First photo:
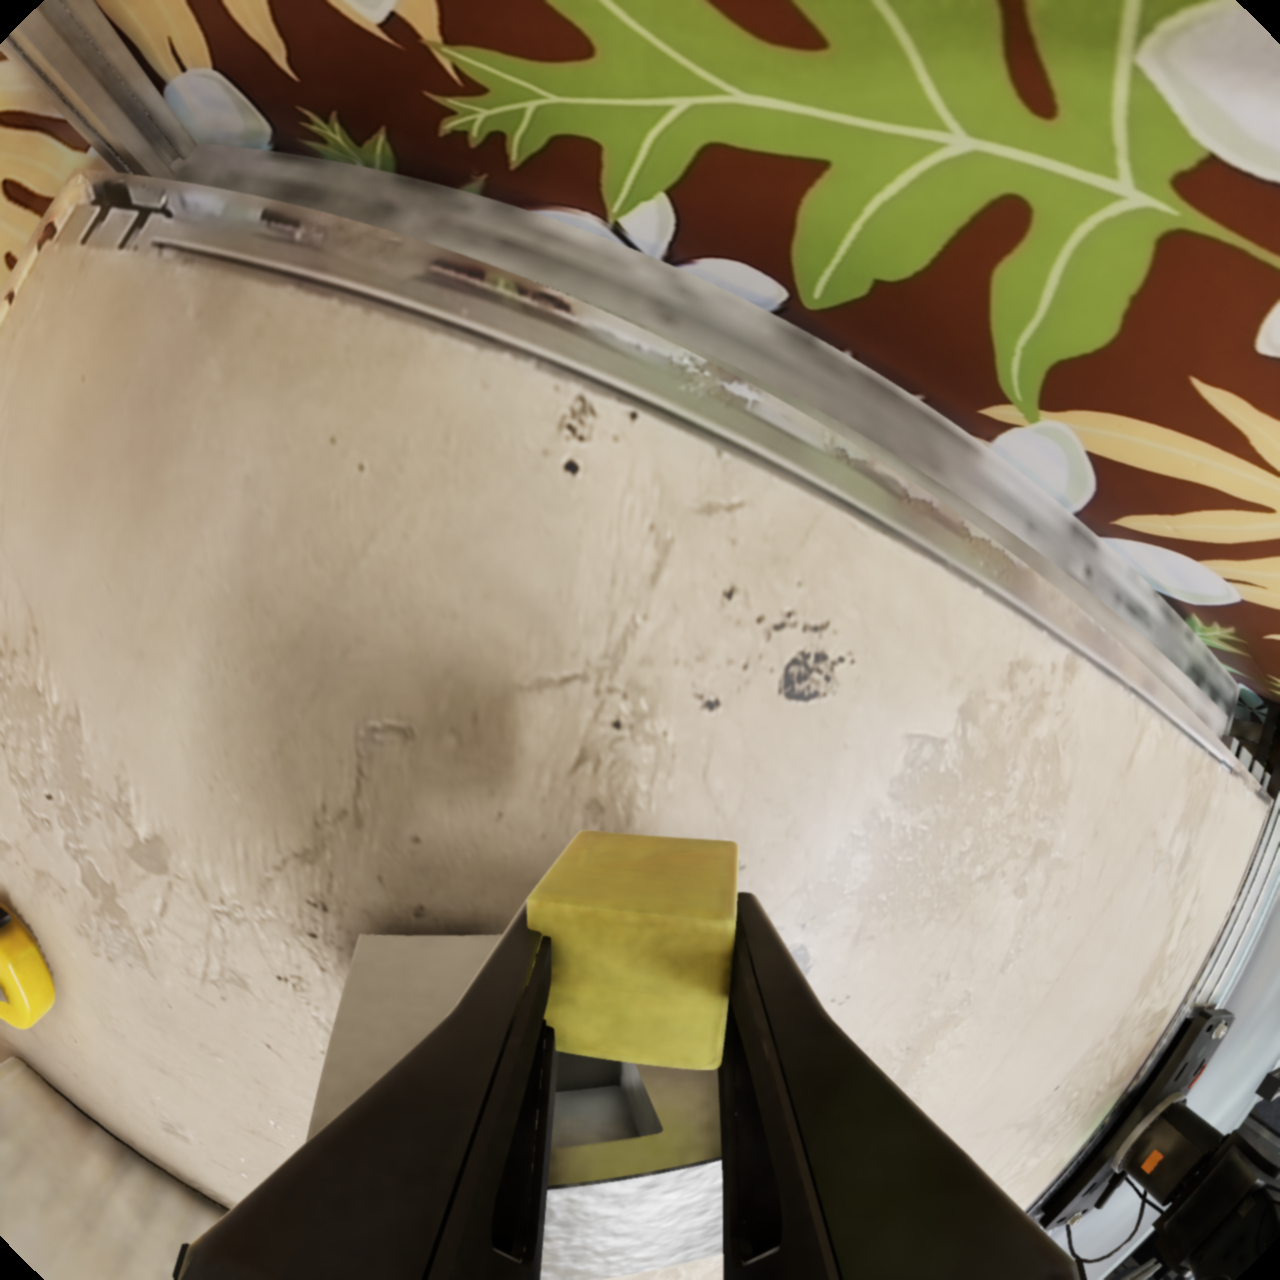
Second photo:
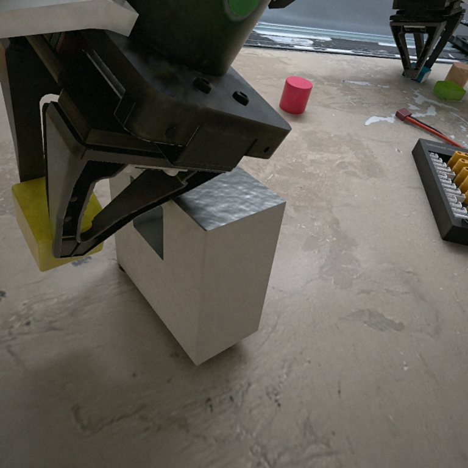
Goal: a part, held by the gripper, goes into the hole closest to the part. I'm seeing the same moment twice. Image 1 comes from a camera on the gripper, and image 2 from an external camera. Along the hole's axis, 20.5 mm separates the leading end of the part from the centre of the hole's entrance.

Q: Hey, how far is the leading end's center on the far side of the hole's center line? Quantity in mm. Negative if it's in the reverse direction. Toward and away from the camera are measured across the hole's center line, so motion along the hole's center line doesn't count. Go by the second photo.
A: 10
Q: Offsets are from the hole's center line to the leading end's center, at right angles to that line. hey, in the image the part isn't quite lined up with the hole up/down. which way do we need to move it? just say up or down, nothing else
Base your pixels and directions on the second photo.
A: down
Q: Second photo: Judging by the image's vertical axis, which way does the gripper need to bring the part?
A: Down
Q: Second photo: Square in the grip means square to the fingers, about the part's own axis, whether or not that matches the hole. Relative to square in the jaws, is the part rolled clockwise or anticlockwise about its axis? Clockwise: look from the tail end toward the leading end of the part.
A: clockwise
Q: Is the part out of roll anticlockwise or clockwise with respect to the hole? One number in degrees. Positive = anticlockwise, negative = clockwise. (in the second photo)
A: -25
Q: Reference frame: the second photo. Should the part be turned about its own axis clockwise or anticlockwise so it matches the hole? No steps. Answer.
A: anticlockwise
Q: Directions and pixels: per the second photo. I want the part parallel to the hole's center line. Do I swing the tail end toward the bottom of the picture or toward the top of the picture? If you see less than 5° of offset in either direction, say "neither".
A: neither
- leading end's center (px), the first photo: (641, 1011)
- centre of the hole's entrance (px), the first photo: (561, 1087)
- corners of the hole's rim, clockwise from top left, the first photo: (476, 1042), (622, 1031), (664, 1132), (485, 1152)
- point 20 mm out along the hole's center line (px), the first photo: (558, 1014)
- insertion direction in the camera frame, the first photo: [-0.03, 1.00, 0.06]
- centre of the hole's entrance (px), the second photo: (146, 217)
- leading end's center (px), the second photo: (92, 210)
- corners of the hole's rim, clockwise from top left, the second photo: (129, 174), (163, 207), (163, 261), (133, 226)
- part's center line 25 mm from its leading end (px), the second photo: (37, 227)
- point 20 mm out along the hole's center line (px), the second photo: (106, 230)
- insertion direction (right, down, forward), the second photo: [0.79, -0.31, 0.53]
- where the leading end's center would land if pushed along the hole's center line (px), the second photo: (132, 198)
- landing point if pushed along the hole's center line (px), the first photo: (637, 1086)
